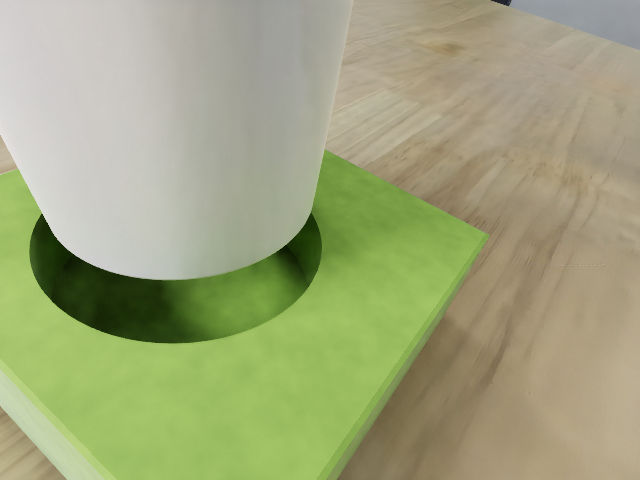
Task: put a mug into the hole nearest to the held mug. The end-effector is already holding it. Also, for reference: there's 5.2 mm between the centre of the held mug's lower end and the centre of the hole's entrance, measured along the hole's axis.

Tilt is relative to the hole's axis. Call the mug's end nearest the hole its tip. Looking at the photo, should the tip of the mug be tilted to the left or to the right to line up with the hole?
To the left.

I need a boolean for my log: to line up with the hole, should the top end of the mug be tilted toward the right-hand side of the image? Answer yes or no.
yes

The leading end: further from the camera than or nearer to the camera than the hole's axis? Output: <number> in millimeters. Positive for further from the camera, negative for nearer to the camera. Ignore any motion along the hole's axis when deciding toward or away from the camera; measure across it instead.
9.3

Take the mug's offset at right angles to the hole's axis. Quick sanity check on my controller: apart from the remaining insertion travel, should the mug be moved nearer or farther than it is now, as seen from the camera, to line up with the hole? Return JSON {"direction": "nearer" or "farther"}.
{"direction": "nearer"}

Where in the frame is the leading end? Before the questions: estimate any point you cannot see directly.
(189, 192)

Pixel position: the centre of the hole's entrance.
(188, 229)

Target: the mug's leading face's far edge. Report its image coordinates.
(187, 132)

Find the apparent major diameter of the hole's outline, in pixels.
292

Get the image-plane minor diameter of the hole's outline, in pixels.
187

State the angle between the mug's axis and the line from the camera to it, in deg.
55

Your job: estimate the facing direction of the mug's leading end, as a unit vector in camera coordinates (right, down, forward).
[-0.10, 0.75, 0.66]

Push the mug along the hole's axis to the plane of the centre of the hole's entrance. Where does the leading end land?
(189, 207)
